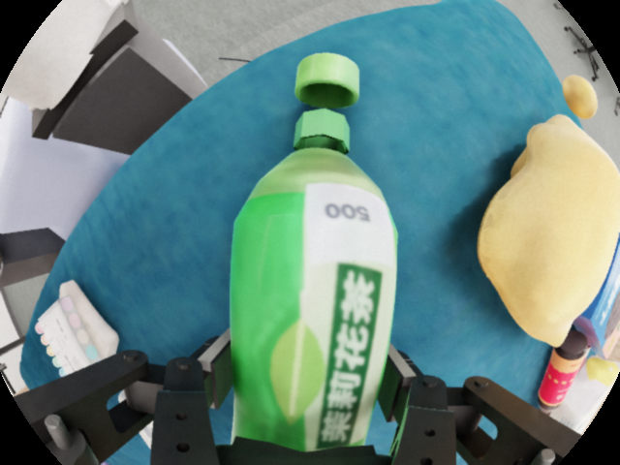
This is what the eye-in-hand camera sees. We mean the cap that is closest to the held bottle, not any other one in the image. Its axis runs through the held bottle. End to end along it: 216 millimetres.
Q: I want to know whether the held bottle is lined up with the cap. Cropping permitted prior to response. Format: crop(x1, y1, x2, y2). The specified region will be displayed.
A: crop(200, 40, 470, 310)
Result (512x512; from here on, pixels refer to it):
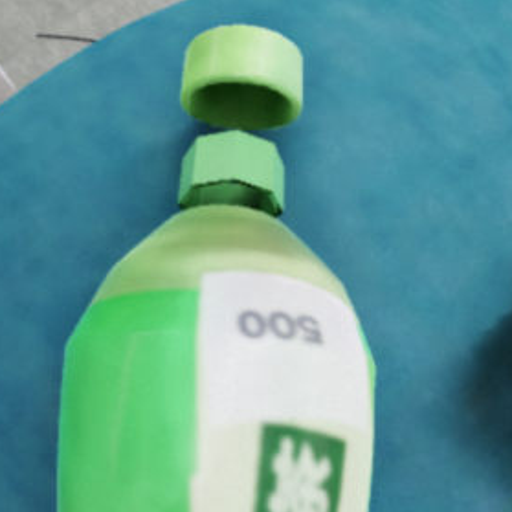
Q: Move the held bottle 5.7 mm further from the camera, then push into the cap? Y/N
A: No. That move goes the wrong way. Tilt the held bottle's back end 15° further from the camera, pivoting on its leading end. Shift the held bottle 5.7 mm nearer to the camera. Then slide it straight in.
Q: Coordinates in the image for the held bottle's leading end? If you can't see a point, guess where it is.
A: (233, 161)
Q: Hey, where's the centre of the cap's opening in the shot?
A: (240, 107)
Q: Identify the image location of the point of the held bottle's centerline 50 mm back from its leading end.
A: (219, 351)
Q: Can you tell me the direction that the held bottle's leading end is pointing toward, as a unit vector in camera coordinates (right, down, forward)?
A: [0.08, -0.98, 0.16]
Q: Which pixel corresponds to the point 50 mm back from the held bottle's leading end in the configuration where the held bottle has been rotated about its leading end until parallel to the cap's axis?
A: (215, 354)
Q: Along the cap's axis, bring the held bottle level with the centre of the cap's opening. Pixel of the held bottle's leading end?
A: (237, 116)
